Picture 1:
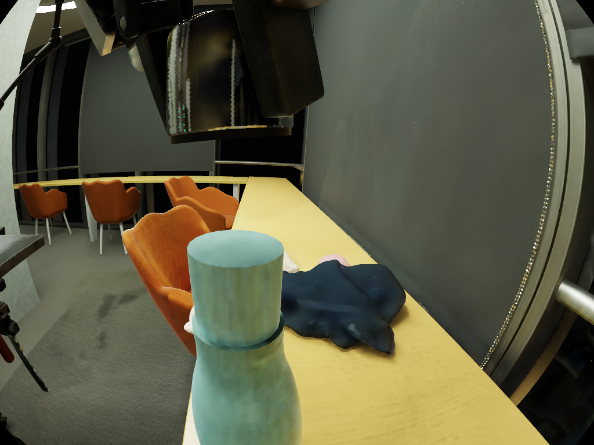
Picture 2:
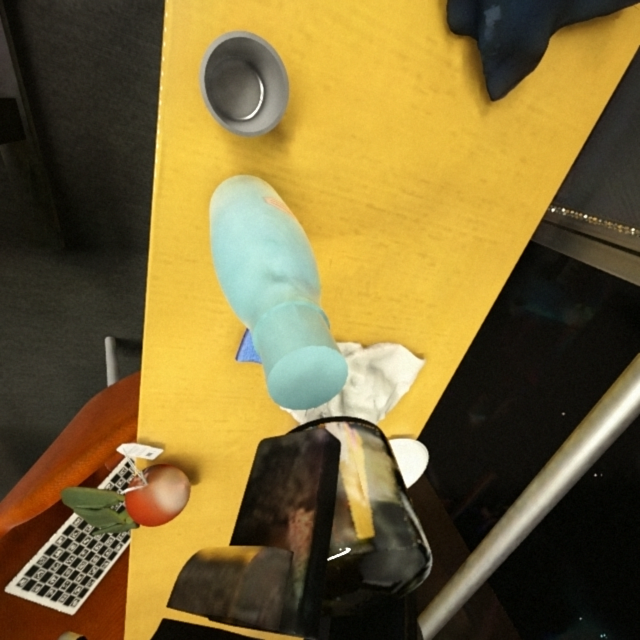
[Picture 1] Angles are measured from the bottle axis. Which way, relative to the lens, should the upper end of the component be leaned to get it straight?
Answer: Away from the lens
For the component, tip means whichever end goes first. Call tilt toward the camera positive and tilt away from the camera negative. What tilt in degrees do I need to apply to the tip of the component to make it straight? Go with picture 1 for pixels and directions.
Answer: +5°
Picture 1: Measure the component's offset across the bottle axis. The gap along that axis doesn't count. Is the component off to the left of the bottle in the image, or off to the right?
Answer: It's off to the left.
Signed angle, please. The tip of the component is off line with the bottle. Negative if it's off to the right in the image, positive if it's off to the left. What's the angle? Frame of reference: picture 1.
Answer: -6°
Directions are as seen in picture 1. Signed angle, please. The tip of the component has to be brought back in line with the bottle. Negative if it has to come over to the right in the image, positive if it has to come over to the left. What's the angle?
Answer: 6°
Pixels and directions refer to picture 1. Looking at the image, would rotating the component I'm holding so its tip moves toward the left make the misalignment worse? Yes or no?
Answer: No
